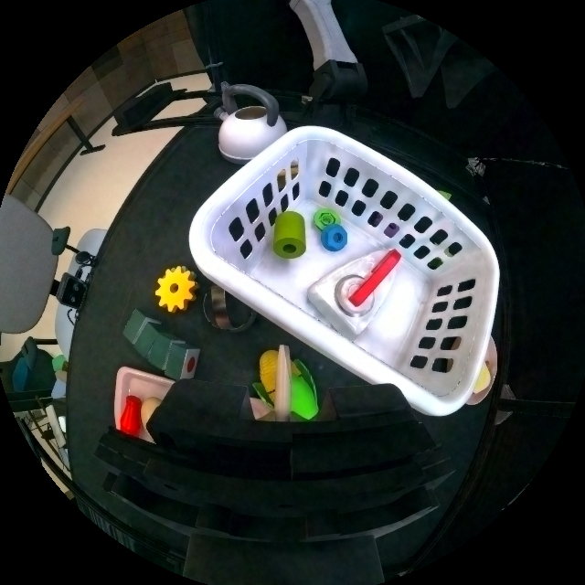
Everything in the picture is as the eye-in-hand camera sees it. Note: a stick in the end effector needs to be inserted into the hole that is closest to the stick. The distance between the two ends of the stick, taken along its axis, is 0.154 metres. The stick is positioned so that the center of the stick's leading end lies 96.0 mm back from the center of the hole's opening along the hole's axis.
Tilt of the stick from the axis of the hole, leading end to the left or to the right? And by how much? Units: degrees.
1° right
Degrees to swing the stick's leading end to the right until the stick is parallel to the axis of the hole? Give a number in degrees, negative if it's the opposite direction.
-1
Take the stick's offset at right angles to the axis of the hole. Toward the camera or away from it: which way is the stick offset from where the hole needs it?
Toward
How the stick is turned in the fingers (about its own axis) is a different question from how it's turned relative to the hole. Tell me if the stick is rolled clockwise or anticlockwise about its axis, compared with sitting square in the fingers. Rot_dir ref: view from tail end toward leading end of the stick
anticlockwise
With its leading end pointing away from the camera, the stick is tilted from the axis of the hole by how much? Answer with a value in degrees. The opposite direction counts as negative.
-11
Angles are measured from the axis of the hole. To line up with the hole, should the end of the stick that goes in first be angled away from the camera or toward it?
away
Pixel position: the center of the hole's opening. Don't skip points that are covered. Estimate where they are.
(289, 248)
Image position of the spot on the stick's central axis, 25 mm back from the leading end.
(283, 378)
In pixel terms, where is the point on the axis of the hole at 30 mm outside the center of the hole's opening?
(289, 273)
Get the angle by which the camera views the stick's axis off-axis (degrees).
86
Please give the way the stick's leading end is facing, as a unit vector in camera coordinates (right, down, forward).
[0.02, -0.95, 0.31]
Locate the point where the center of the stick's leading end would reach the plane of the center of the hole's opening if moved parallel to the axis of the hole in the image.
(286, 247)
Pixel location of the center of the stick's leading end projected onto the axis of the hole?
(288, 346)
